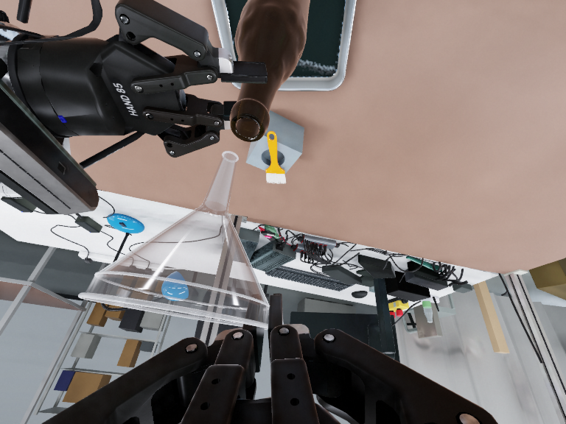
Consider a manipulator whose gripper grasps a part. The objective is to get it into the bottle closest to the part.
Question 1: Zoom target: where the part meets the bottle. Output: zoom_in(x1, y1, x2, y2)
zoom_in(170, 120, 290, 240)
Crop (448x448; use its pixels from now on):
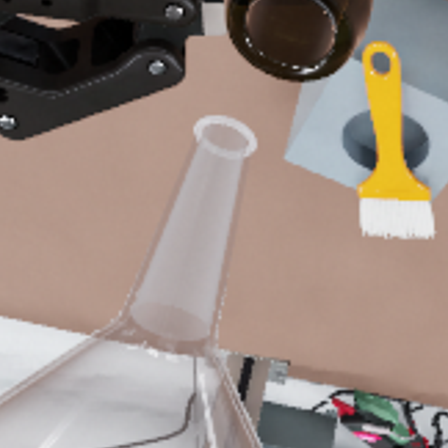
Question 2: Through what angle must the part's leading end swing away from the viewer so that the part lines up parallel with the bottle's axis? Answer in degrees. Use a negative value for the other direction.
7
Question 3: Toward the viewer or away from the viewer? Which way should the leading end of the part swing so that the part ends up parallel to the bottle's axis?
away
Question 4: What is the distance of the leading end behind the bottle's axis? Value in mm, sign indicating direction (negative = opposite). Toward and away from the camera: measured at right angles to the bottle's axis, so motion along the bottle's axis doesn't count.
-0.3
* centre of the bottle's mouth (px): (289, 33)
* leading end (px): (226, 134)
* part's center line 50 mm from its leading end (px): (158, 358)
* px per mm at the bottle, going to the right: 4.7
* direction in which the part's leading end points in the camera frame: [0.15, -0.89, 0.44]
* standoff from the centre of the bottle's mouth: 34.4 mm
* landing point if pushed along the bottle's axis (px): (259, 21)
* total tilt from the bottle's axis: 7 degrees
